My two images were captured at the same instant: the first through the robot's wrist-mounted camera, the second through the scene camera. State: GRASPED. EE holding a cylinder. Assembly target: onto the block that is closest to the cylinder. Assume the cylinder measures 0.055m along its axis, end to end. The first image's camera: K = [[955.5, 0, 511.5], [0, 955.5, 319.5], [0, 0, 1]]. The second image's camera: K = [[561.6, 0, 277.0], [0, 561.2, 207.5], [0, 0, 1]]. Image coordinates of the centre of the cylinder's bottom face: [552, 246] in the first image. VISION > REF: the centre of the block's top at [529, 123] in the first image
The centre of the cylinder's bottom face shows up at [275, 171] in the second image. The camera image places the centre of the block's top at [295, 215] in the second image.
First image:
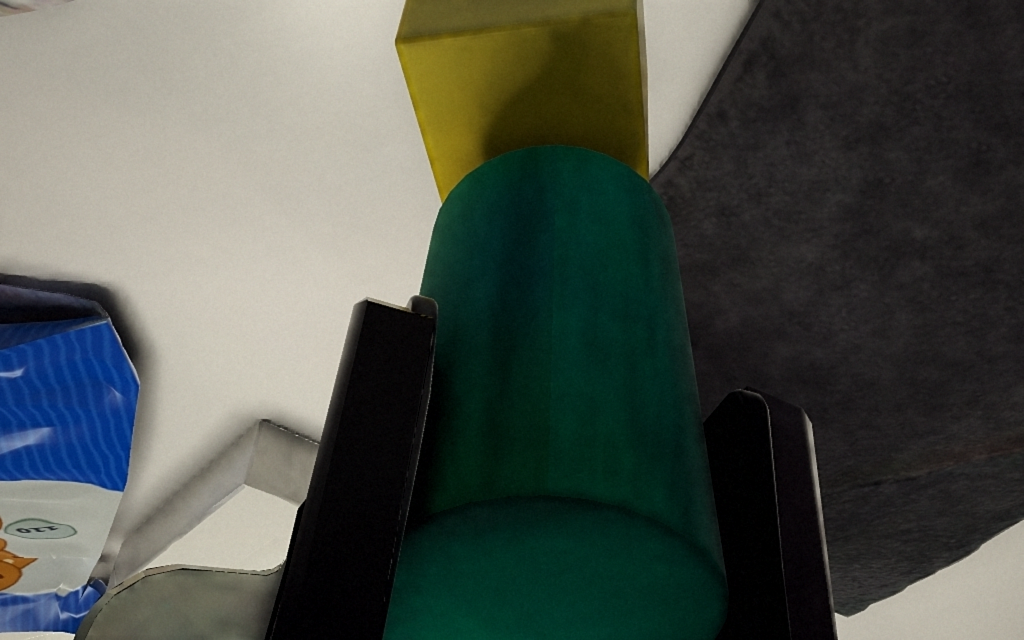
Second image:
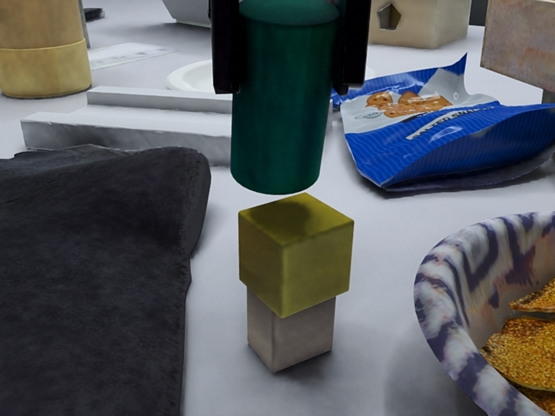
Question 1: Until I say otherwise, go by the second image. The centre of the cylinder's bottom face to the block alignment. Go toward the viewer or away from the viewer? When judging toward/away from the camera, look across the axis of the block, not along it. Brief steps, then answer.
The second image: leading end at [275, 171], block at [295, 215]
The first image: leading end at [552, 246], block at [529, 123]
Let g be the gap along the axis, d the offset away from the second image's camera, and s the offset to the right in the second image
s ≈ -6.8 mm
In the second image it looks 15.1 mm out along the axis: 0.9 g + 0.45 d + 0.01 s = 15.1
In the first image it looks 15.3 mm out along the axis: 0.63 g + 0.72 d - 0.3 s = 15.3
Solving: g = 13.6 mm, d = 6.5 mm
Answer: Toward
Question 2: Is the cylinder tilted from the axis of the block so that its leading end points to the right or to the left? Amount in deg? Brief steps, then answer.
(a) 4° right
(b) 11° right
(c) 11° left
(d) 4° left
Leading end at [275, 171]
50 mm back along its center line: [284, 25]
If it were straight, that would be at [272, 18]
The difference has a component of 12.4 px to the right
At about 3.36 px/mm, that's 12.4 / 3.36 = 3.7 mm
Its tail end leans asin(3.7 / 50) = 4° that way, so its leading end points to the left
Answer: d
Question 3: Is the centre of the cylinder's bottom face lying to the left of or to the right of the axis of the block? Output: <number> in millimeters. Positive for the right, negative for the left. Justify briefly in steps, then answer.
Leading end at [275, 171], block at [295, 215]
Gap along the axis ≈ 13.6 mm
Pushed straight on, it lands at [275, 206]
Its miss has a component of 19.6 px to the left
Scale that way ≈ 2.87 px/mm
Offset = 19.6 / 2.87 = 6.8 mm
Answer: -6.8
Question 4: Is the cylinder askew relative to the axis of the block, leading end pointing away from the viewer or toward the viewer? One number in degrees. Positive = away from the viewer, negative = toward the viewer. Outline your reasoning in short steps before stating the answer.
If it were straight, the cylinder would be seen about 68° from end-on
It's seen about 58° from end-on
Its tail end leans 68 - 58 = 10° toward the viewer, so its leading end points away from the viewer
Answer: +10
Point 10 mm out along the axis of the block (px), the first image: [526, 175]
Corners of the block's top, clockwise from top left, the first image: [392, 36], [638, 11], [647, 198], [440, 213]
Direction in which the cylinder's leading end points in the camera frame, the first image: [0.04, -0.63, 0.77]
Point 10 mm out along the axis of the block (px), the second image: [295, 188]
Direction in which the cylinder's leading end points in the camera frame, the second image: [-0.06, 0.81, 0.58]
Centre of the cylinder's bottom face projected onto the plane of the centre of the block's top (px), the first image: [554, 175]
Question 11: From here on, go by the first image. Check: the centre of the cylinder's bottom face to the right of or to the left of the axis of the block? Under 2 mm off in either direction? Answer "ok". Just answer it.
Right
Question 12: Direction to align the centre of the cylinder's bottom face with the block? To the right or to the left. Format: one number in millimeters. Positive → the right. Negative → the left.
-3.6
